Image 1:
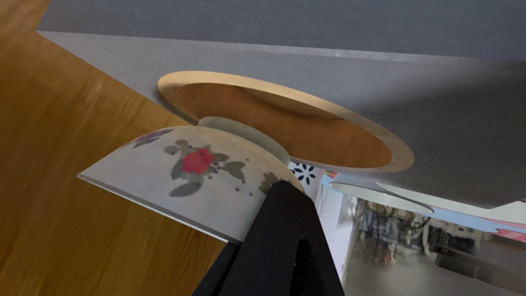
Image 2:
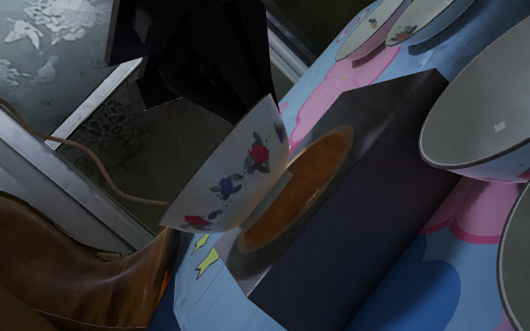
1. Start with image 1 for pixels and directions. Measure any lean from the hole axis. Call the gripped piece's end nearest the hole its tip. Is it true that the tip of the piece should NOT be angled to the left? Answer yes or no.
no
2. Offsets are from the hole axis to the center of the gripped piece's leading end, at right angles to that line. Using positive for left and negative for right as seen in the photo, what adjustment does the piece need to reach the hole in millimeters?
-11.9 mm
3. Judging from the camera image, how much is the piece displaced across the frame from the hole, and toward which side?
11.9 mm toward the left
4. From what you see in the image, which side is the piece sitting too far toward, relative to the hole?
The left
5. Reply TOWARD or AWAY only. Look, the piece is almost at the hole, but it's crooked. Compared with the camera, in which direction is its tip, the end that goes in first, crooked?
AWAY
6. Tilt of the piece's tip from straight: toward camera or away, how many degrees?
Away, 10°
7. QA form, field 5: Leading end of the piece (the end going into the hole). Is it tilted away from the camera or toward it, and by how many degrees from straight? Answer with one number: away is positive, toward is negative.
10°
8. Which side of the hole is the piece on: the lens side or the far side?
the far side
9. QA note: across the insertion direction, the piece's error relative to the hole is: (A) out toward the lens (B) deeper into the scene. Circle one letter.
B
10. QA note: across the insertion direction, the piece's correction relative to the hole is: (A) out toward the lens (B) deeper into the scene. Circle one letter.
A
